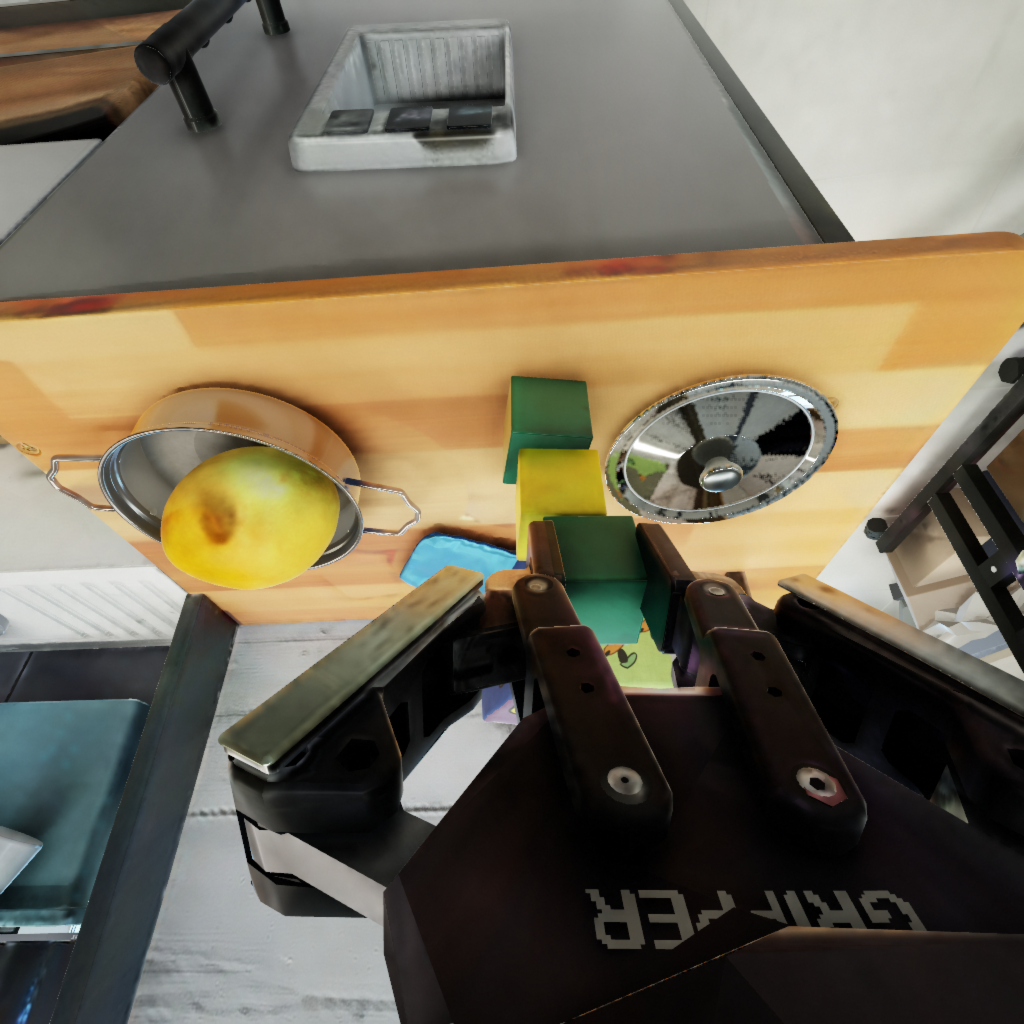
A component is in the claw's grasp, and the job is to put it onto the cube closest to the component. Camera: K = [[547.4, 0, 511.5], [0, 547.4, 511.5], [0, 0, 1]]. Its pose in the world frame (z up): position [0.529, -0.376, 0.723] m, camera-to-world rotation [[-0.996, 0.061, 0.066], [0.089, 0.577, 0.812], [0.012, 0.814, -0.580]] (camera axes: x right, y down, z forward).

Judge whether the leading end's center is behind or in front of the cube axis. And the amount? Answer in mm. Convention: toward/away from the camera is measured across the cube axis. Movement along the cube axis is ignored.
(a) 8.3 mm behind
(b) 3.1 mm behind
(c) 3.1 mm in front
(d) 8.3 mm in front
c
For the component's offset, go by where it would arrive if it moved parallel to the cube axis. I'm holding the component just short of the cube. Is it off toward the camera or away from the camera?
It's off toward the camera.
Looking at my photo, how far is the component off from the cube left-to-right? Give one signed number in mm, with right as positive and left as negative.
+8.0 mm
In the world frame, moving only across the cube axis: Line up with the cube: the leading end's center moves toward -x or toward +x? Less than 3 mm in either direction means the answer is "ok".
+x
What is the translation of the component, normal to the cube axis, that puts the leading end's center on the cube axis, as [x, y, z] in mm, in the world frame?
[7.9, 3.5, 0.0]
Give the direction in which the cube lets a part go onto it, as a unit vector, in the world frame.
[0.00, 0.00, -1.00]
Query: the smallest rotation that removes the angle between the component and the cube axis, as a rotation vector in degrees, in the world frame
[-16, 2, 0]
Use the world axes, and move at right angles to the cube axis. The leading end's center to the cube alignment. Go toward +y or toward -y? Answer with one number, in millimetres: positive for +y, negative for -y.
3.5
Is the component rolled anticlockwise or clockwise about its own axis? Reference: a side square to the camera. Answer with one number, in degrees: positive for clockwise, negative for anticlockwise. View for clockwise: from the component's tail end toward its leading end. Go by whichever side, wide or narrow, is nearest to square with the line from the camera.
13
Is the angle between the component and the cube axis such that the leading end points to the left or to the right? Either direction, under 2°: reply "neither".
Left
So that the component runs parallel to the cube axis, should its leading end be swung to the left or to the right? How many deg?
3° right
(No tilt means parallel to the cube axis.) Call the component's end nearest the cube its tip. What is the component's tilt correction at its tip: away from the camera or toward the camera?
The tip needs 16° toward the camera.
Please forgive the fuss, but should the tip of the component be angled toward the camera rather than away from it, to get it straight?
Yes
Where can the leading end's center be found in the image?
(583, 548)
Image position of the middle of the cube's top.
(559, 539)
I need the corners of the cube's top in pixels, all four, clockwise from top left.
(521, 512), (608, 514), (592, 562), (515, 561)
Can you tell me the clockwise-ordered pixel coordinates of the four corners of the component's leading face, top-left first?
(542, 515), (632, 514), (620, 578), (539, 579)
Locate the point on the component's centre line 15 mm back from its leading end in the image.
(589, 580)
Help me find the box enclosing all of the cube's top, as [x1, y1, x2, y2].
[515, 512, 608, 562]
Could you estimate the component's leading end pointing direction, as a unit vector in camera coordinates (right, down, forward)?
[-0.03, -0.62, 0.78]
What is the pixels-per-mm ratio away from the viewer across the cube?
1.5
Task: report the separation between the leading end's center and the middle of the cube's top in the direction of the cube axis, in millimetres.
6.3
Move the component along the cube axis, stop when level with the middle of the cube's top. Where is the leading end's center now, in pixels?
(582, 532)
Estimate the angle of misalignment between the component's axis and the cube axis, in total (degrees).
16
